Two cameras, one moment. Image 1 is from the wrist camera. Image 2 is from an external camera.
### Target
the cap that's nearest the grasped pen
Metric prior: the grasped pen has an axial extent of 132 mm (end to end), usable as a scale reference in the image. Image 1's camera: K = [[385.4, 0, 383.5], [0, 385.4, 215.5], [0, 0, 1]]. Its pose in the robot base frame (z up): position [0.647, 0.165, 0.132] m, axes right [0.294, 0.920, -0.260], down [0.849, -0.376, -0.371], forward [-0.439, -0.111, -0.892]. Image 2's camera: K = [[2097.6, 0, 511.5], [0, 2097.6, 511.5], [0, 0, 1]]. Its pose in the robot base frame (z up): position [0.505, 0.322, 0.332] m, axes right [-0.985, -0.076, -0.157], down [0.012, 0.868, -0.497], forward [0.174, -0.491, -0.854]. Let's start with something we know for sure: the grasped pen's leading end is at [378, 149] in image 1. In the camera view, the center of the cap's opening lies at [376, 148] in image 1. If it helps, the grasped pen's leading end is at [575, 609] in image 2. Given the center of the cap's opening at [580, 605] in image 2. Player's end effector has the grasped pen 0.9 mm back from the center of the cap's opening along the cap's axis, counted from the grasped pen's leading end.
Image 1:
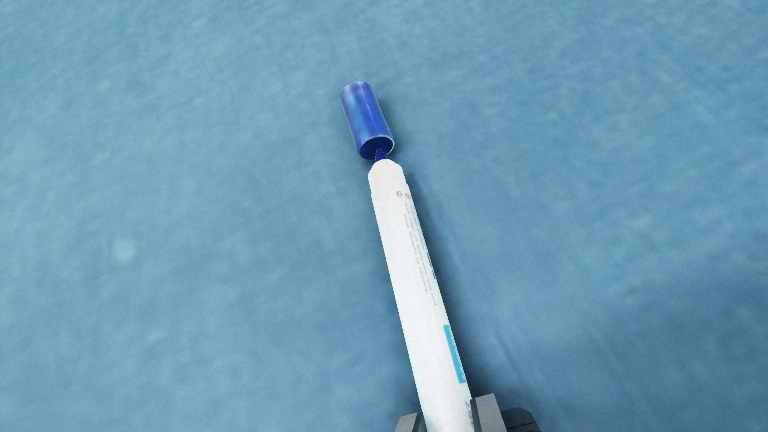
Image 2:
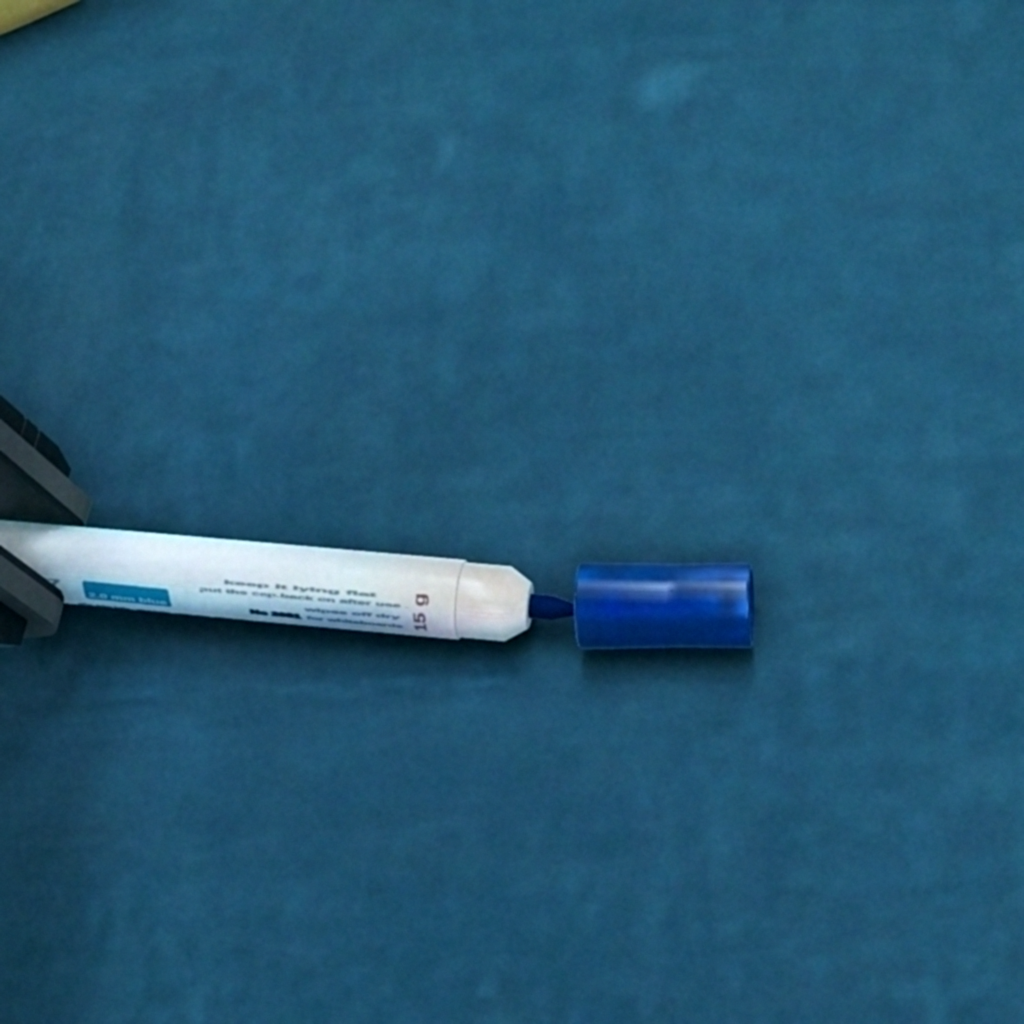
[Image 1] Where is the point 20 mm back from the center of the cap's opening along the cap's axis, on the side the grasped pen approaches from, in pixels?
[391, 190]

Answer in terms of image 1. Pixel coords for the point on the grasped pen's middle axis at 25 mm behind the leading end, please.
[392, 202]

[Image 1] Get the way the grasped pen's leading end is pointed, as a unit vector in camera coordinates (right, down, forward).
[-0.21, -0.85, 0.49]

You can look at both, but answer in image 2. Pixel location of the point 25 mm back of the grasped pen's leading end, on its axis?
[435, 597]

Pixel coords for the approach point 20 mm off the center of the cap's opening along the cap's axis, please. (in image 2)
[468, 606]

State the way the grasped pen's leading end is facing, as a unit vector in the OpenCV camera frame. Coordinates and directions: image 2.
[0.98, 0.08, -0.15]

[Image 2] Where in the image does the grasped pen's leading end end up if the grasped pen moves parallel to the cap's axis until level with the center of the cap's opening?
[580, 609]

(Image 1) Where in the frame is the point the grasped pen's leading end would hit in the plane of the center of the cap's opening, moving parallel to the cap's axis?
[378, 148]

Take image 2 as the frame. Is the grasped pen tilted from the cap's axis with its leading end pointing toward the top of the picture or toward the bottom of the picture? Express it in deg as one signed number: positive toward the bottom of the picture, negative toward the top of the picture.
+5

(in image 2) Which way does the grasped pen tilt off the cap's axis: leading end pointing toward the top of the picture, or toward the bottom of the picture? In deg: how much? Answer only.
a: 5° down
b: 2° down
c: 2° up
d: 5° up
a

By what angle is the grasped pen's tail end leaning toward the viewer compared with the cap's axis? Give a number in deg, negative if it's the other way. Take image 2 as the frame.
+1

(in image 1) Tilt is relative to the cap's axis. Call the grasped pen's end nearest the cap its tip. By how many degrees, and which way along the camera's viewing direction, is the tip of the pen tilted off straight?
3° away from the camera

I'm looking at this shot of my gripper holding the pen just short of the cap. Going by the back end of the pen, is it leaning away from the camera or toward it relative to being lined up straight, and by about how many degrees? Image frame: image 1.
Toward the camera, 3°
